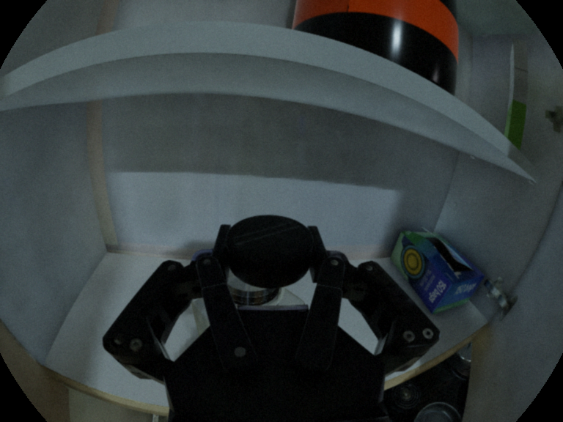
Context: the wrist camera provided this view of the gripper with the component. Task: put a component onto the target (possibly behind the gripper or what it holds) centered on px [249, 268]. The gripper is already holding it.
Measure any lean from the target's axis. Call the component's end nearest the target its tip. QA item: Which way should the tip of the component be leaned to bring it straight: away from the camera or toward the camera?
The tip should be leaned 3° toward the camera.
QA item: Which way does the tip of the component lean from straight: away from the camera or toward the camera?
The tip leans 3° away from the camera.
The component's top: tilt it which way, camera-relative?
Away from the camera.
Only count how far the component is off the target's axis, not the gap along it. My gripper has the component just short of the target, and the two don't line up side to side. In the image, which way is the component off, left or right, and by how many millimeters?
Right, 13 mm
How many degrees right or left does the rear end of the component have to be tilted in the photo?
5° right.
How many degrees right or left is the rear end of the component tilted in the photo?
5° left.
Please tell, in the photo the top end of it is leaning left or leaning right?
left
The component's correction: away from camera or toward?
Away from the camera.
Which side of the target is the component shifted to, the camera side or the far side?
The camera side, 5 mm.
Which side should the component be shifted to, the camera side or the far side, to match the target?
The far side, 5 mm.
